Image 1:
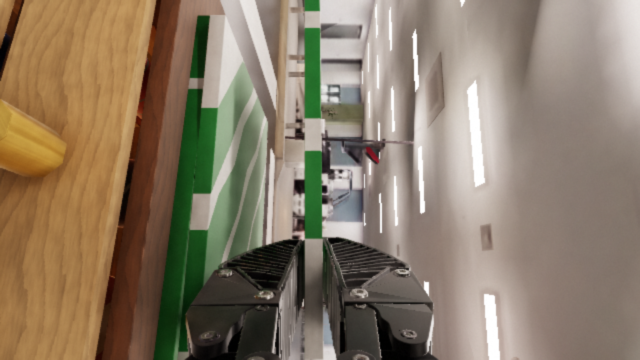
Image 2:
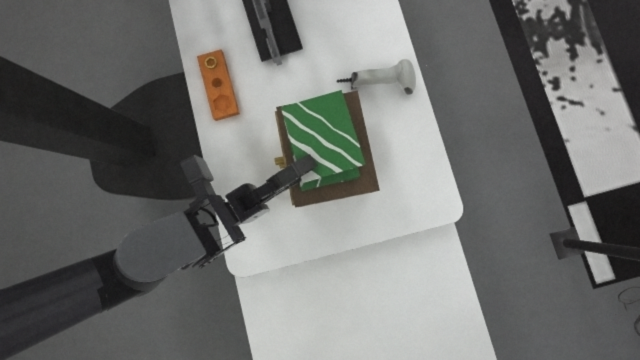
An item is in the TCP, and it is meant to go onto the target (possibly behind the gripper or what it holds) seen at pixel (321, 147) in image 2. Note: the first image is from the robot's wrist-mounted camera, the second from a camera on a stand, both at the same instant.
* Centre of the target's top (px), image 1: (245, 207)
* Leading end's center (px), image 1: (308, 187)
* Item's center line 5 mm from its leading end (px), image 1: (317, 187)
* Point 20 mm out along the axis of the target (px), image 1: (281, 208)
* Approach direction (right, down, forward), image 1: [-1.00, -0.01, 0.02]
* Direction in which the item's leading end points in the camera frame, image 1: [-1.00, 0.01, 0.00]
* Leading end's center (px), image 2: (322, 136)
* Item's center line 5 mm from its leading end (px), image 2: (322, 135)
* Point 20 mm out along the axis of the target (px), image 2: (321, 145)
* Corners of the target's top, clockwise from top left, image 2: (283, 119), (341, 105), (360, 176), (301, 191)
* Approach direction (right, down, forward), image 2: [0.02, 0.10, 1.00]
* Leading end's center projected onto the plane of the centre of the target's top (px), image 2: (322, 140)
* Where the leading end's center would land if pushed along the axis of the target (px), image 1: (248, 186)
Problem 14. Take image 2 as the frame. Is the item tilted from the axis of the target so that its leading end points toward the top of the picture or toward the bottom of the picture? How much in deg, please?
1 degree down
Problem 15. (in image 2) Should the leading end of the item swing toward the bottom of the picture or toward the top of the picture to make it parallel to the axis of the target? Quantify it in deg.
1 degree up
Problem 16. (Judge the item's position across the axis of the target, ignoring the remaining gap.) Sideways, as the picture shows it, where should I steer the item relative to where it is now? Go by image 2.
Further left
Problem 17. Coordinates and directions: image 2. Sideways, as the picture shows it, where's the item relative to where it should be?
Too far right
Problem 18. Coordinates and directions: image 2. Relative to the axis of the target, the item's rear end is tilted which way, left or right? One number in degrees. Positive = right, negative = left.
1
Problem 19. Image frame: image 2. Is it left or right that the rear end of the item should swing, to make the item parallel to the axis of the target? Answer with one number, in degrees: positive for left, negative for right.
1
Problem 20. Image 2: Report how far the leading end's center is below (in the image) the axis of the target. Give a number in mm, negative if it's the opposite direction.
-14
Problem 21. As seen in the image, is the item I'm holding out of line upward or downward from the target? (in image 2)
upward
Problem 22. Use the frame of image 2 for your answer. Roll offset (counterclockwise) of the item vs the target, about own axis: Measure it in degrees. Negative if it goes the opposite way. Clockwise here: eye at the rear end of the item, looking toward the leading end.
2
